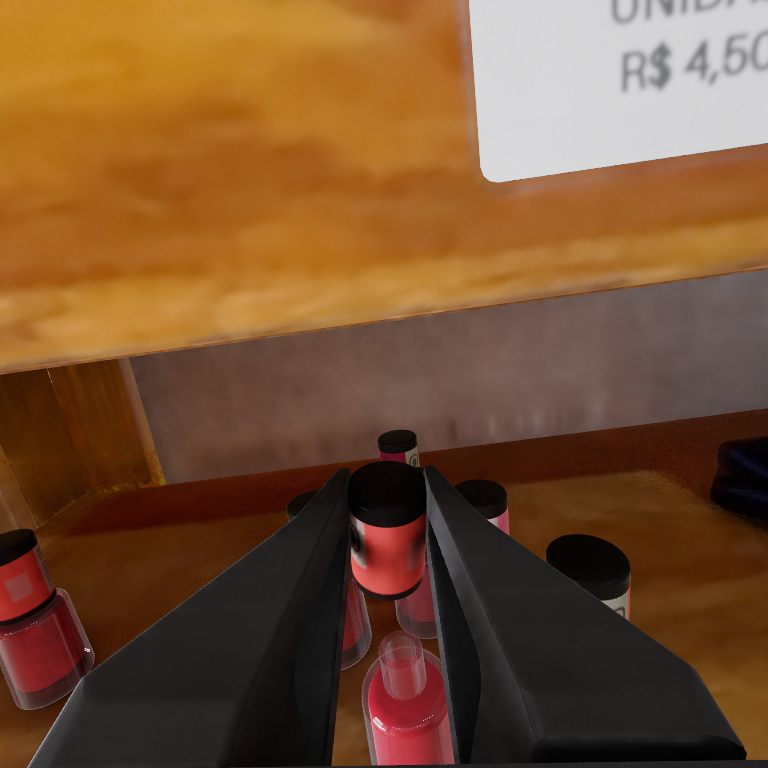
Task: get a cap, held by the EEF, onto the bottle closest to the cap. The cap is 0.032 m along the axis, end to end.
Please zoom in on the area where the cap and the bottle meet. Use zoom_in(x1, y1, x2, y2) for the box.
zoom_in(190, 400, 520, 730)
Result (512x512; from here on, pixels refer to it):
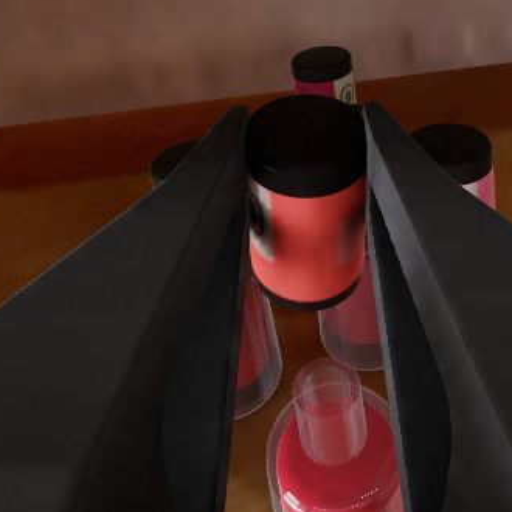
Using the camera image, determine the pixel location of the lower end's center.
(307, 261)
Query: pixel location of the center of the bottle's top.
(326, 385)
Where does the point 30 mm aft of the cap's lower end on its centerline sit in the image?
(306, 136)
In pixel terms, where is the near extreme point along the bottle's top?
(331, 417)
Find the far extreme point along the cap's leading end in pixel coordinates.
(302, 219)
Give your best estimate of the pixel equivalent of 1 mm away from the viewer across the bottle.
4.6
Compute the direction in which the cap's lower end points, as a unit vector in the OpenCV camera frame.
[0.01, 0.91, 0.41]
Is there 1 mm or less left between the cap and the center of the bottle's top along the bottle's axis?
no
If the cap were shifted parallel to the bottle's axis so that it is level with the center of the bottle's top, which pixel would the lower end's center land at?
(321, 353)
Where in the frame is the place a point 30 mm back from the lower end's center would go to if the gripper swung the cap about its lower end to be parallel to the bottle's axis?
(286, 121)
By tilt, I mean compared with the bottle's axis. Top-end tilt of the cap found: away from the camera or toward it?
The top end is tilted 10.2° toward the camera.
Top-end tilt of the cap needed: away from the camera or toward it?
The top end needs tilting 10.2° away from the camera.
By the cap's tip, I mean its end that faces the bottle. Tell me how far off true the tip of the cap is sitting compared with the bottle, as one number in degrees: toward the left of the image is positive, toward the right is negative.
5.8°
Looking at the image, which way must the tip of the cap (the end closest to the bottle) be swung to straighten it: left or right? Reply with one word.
right
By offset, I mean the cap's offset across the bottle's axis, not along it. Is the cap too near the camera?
No
